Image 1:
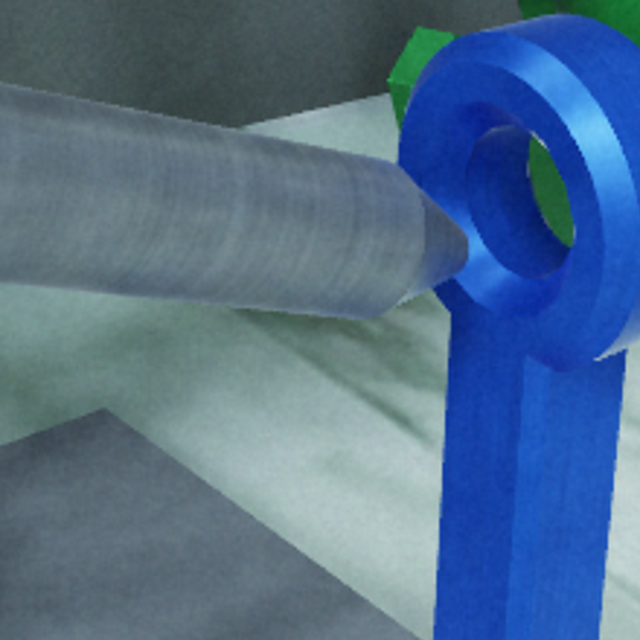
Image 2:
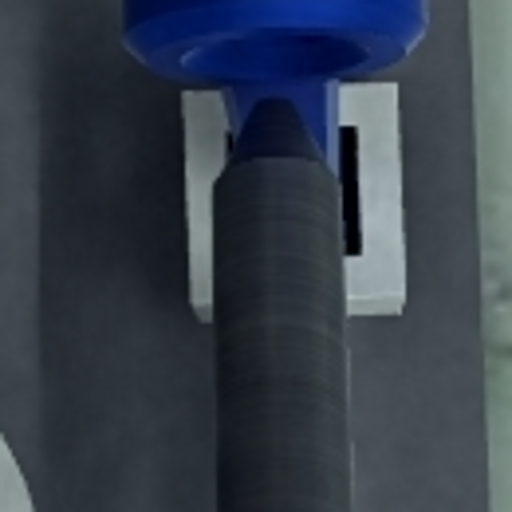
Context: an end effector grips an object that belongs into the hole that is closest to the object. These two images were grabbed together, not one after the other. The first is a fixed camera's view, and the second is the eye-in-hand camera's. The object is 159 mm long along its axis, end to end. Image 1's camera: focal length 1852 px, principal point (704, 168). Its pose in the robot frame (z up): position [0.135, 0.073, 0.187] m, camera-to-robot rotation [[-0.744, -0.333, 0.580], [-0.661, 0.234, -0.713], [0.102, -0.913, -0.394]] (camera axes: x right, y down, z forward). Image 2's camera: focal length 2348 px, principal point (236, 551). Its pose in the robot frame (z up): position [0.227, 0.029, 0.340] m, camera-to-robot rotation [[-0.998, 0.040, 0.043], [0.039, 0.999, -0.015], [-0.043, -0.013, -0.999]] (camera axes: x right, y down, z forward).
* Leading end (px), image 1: (451, 251)
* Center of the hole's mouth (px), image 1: (495, 211)
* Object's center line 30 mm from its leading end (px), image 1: (136, 203)
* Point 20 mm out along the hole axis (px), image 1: (287, 281)
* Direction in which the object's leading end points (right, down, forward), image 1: [0.57, 0.14, 0.81]
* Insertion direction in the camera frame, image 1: [0.66, -0.23, 0.71]
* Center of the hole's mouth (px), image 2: (275, 58)
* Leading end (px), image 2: (273, 107)
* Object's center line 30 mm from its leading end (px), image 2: (282, 394)
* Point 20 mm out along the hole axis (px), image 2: (284, 274)
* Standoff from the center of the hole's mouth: 4 mm
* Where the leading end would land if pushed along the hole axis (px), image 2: (272, 64)
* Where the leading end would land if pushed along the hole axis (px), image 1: (490, 237)

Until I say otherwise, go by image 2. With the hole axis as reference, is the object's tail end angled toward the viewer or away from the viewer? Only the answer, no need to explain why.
Toward

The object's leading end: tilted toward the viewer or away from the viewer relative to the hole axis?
Away

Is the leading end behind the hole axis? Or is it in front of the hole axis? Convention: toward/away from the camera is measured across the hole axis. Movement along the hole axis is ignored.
Behind

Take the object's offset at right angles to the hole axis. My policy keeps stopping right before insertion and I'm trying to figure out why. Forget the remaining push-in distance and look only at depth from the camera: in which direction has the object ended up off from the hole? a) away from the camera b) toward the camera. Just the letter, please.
a

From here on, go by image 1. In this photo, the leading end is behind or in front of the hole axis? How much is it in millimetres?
Behind, 2 mm
